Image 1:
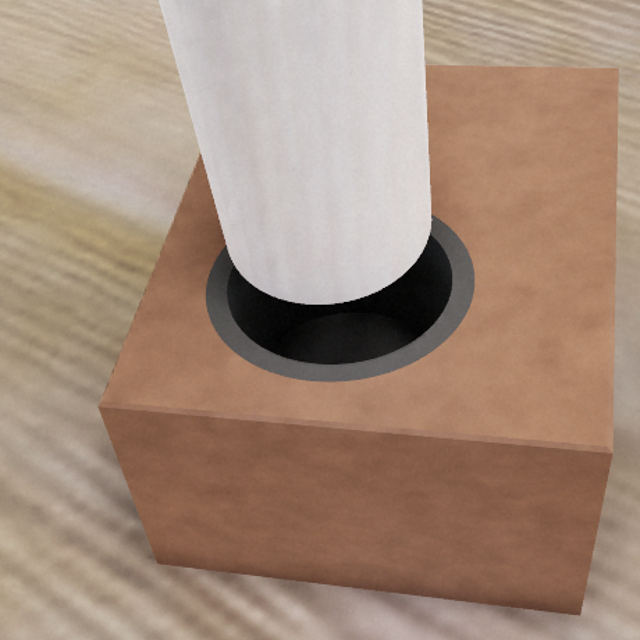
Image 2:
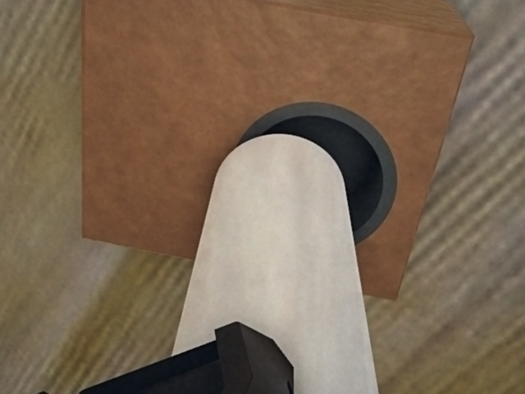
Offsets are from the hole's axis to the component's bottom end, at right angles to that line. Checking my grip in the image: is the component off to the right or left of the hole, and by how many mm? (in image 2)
Left, 7 mm
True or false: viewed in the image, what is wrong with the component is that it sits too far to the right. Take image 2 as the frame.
False
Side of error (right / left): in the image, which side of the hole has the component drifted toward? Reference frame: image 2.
Left
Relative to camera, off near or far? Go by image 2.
Far
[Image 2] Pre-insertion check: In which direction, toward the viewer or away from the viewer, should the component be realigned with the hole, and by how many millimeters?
Toward the viewer, 3 mm
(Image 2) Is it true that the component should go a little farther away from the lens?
No
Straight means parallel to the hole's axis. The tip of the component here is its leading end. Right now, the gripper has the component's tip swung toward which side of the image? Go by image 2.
Left
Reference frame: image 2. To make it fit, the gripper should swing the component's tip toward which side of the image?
Right
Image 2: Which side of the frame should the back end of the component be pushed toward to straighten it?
Left
